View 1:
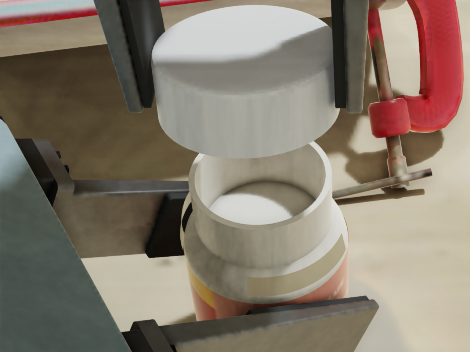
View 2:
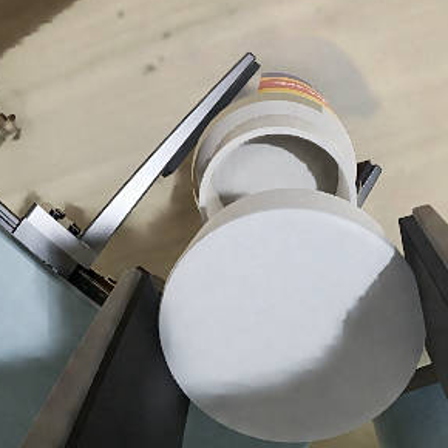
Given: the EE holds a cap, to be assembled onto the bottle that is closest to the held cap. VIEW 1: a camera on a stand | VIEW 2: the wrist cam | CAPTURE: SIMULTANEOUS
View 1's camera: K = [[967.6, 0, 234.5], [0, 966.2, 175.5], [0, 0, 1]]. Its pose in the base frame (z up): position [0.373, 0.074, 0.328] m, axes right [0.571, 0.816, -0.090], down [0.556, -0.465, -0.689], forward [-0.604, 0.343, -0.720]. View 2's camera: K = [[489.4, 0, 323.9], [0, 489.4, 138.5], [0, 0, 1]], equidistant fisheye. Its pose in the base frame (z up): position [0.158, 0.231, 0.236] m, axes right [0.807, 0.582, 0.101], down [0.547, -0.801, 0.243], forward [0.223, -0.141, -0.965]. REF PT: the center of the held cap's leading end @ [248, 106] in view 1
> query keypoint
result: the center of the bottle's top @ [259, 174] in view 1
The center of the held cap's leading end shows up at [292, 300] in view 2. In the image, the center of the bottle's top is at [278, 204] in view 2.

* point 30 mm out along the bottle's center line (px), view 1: [252, 106]
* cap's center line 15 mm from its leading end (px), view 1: [245, 60]
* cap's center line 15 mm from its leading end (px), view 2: [292, 329]
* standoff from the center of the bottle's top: 38 mm
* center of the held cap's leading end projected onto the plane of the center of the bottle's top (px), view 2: [287, 231]
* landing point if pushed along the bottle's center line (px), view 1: [258, 195]
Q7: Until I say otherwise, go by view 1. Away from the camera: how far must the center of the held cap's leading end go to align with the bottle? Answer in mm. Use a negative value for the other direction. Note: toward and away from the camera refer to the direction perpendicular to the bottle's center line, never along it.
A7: 9
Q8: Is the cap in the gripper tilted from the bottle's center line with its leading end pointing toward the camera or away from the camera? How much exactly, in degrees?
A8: toward, 10 degrees
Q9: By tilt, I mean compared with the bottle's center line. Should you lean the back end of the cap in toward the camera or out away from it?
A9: toward
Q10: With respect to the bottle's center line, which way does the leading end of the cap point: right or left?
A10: left
